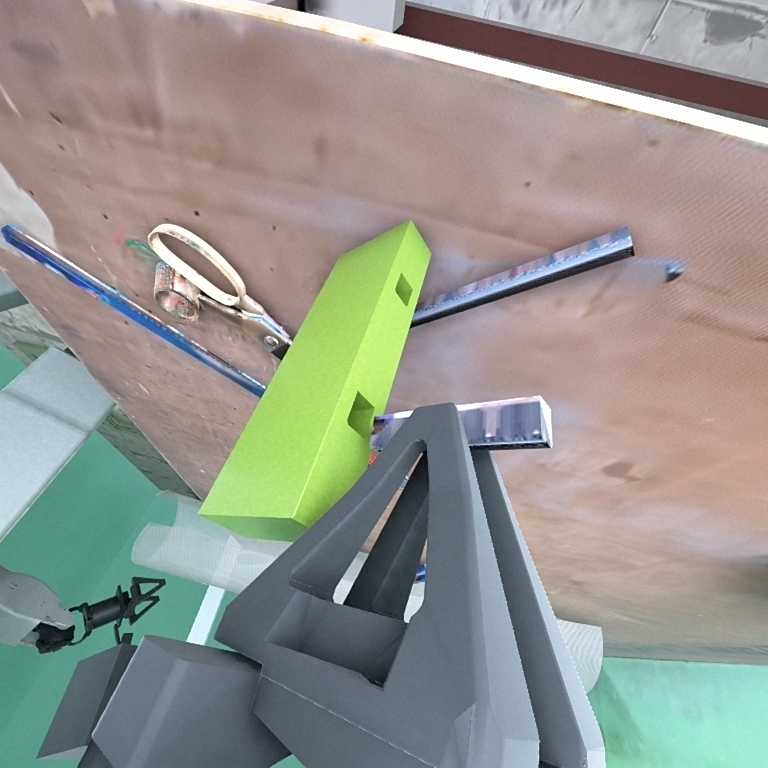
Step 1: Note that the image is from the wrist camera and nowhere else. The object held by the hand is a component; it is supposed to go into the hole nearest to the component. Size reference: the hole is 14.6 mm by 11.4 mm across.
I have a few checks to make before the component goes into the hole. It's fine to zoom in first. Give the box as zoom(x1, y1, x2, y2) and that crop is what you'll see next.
zoom(290, 310, 500, 520)
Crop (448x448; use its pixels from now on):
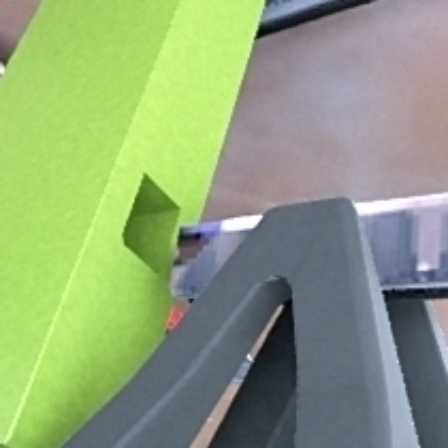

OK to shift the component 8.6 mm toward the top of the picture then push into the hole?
Not yet. Turn the component 12° clockwise, as seen from its rear end. Then make that move, and push it straight in.

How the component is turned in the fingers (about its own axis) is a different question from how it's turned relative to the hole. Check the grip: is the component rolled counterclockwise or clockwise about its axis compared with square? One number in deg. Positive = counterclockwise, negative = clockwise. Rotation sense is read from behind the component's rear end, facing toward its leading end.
10

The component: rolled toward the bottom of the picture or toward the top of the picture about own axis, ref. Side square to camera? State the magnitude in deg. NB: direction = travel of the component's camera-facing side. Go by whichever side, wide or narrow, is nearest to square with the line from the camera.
Up, 24°
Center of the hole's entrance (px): (152, 223)
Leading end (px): (191, 268)
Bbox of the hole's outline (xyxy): [119, 171, 181, 276]
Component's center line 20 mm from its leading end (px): (293, 257)
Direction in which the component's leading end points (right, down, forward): [-0.78, 0.17, 0.60]
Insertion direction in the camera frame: [-0.80, 0.18, 0.58]
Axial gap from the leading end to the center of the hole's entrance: 7.6 mm
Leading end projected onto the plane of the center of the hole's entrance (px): (156, 273)
